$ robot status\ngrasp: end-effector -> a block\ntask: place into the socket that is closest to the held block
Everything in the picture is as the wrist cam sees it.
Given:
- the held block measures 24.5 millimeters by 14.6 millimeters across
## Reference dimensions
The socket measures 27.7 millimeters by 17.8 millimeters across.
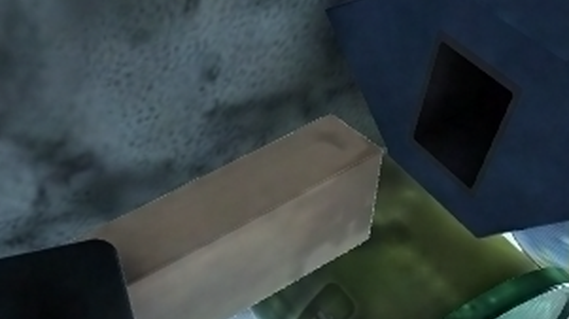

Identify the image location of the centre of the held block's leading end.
(351,177)
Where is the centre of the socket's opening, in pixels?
(456,118)
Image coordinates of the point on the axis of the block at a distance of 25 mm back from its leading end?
(249,231)
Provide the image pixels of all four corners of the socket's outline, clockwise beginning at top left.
(441,40), (514,93), (471,190), (412,138)
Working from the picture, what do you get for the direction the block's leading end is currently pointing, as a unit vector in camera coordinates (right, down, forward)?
[0.86, -0.43, 0.28]
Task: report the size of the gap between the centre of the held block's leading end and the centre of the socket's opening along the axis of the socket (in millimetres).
23.3
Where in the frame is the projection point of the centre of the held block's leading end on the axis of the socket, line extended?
(362,169)
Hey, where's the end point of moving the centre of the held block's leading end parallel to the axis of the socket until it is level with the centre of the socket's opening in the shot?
(442,128)
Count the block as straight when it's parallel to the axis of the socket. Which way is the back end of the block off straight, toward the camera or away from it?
Toward the camera, by 5.5°.
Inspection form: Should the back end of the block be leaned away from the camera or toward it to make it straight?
The back end should be leaned 5.5° away from the camera.
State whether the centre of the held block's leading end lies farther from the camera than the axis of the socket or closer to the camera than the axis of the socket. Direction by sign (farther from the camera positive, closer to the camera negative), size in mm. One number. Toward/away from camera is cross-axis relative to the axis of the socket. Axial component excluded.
5.6
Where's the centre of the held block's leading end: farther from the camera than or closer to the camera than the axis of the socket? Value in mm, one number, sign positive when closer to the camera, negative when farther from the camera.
-5.6
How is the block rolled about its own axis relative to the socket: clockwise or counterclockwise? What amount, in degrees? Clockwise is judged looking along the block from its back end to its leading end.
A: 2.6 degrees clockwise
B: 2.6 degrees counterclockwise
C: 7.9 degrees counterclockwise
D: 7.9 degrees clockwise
C
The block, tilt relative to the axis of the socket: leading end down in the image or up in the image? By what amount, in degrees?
0.2 degrees down
